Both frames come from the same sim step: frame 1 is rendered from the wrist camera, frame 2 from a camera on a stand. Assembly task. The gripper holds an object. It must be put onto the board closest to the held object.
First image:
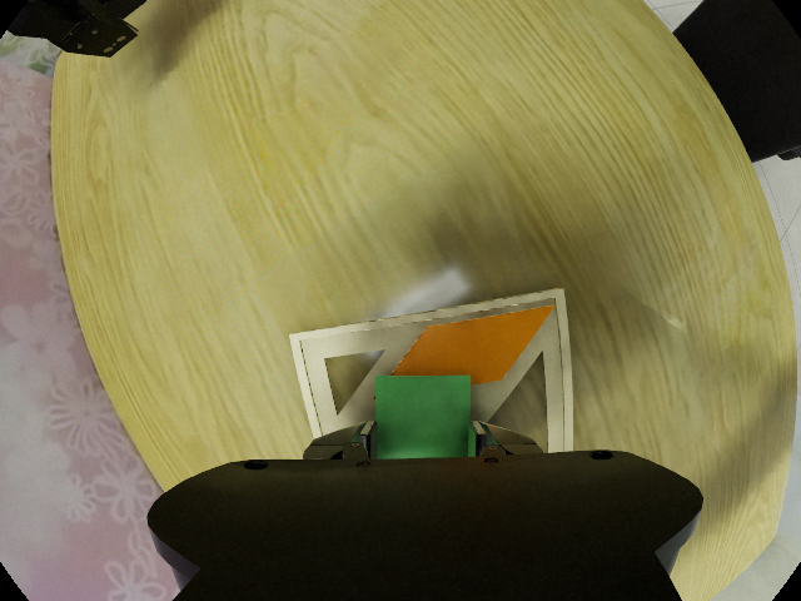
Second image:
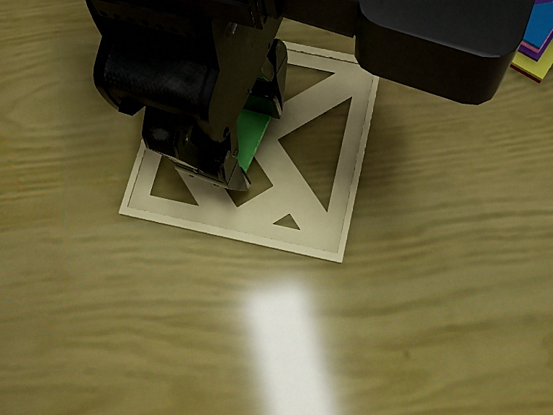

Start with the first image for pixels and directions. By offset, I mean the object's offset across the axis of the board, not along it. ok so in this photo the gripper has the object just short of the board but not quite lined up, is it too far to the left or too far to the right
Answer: too far to the left
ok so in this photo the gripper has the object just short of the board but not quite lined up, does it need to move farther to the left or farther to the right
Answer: farther to the right
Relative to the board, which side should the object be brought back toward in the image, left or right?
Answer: Right
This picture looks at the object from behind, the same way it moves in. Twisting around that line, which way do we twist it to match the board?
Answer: Counterclockwise.
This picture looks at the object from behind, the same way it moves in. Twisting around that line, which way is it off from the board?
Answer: Clockwise.
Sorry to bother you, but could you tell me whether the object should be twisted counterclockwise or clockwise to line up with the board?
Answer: Counterclockwise
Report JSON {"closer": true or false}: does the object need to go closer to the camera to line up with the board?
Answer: {"closer": false}
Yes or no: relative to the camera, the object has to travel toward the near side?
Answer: No
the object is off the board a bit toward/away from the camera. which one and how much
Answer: toward, 15.6 mm
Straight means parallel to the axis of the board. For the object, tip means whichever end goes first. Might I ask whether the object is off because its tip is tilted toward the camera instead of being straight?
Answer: No
